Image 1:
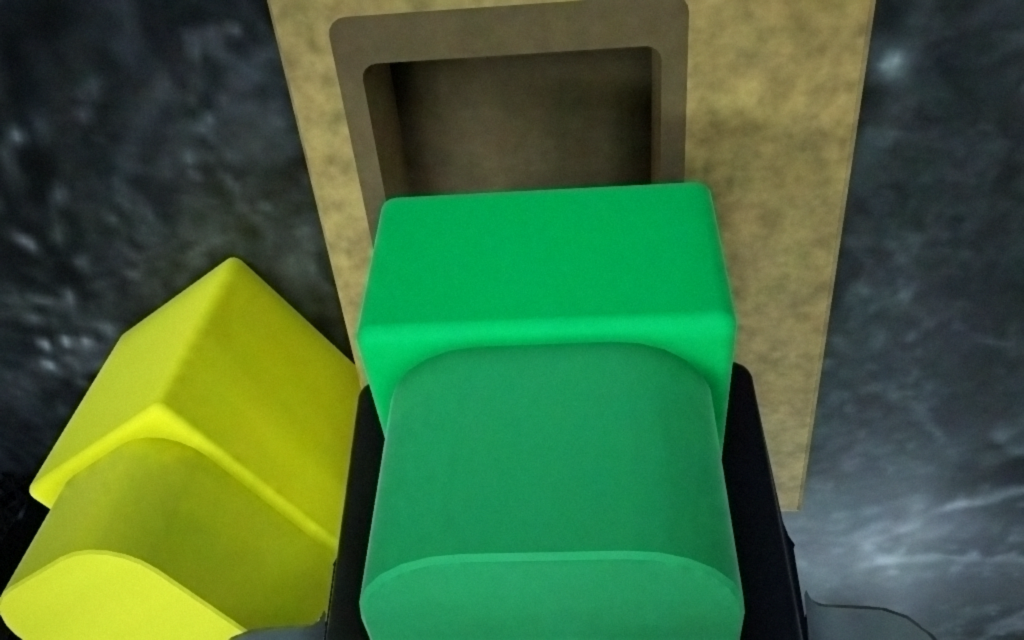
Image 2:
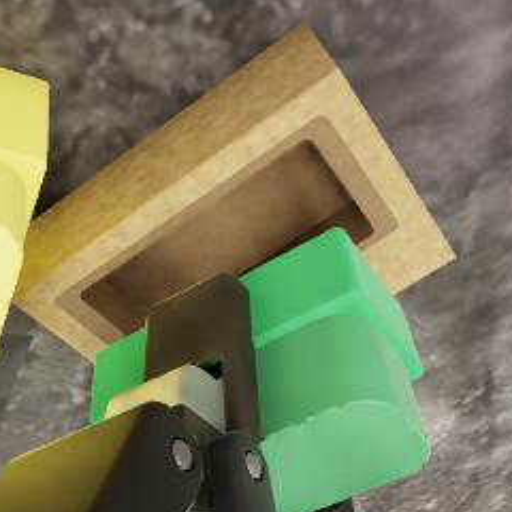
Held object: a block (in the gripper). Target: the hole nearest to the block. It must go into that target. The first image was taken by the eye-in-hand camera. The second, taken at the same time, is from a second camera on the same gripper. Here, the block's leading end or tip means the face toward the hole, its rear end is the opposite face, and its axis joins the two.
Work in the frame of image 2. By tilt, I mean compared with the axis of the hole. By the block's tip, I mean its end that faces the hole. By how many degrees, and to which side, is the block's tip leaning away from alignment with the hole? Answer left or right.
7 degrees, right

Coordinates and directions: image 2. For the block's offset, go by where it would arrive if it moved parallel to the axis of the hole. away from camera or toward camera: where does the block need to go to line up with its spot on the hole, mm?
toward camera, 4.5 mm

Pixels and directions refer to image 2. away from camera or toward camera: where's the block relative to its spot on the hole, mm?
away from camera, 4.5 mm

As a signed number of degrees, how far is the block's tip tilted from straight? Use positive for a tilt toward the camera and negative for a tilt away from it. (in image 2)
+3°

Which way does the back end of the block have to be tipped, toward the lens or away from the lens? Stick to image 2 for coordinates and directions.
Toward the lens

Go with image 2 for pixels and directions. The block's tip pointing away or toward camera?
toward
